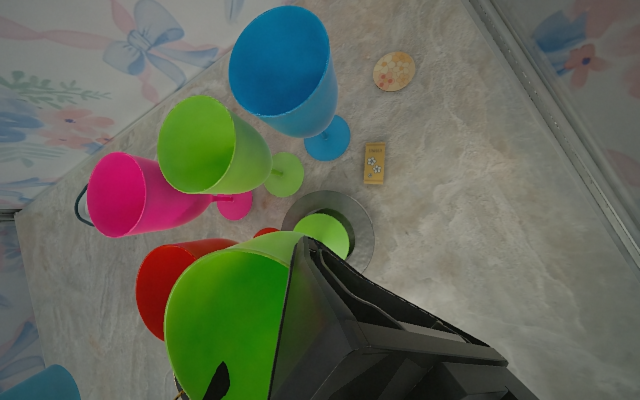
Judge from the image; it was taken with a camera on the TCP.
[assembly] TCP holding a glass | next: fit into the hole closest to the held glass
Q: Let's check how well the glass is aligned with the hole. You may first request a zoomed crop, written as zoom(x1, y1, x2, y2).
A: zoom(190, 150, 410, 370)
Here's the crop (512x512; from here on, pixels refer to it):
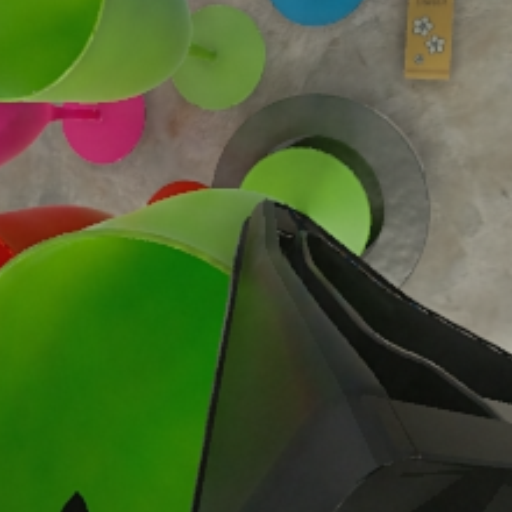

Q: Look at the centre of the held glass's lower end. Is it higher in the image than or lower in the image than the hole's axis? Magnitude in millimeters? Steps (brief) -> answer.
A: Leading end at [301, 216], hole at [312, 206]
Gap along the axis ≈ 13.2 mm
Pushed straight in, it lands at [307, 211]
Its miss has a component of 5.9 px down in the image
Scale that way ≈ 1.75 px/mm
Offset = 5.9 / 1.75 = 3.4 mm
So: lower, 3.4 mm

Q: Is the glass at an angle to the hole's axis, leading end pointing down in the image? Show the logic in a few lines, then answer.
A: Leading end at [301, 216]
50 mm back along its center line: [278, 246]
If it were straight, that would be at [271, 237]
The difference has a component of 8.3 px down in the image
At about 2.3 px/mm, that's 8.3 / 2.3 = 3.6 mm
Its rear end leans asin(3.6 / 50) = 4° that way, so its leading end points up in the image
So: no

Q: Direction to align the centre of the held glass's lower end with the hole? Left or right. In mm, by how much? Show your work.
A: Leading end at [301, 216], hole at [312, 206]
Gap along the axis ≈ 13.2 mm
Pushed straight in, it lands at [307, 211]
Its miss has a component of 5.6 px left
Scale that way ≈ 1.69 px/mm
Offset = 5.6 / 1.69 = 3.3 mm
So: right, 3.3 mm

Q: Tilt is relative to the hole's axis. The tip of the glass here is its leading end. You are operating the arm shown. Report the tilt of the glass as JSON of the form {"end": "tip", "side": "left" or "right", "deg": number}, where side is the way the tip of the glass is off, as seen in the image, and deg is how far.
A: {"end": "tip", "side": "left", "deg": 4}

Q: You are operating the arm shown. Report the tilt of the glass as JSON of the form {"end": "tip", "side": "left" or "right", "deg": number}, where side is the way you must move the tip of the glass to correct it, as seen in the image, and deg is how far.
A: {"end": "tip", "side": "right", "deg": 4}

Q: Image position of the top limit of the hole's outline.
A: [312, 135]

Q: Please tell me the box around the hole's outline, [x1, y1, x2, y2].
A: [247, 135, 384, 277]

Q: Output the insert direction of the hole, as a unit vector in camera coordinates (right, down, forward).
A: [0.26, 0.03, 0.96]

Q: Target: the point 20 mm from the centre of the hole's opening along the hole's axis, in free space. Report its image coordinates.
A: [303, 212]

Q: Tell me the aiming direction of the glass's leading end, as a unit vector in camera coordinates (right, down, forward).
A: [0.19, -0.05, 0.98]
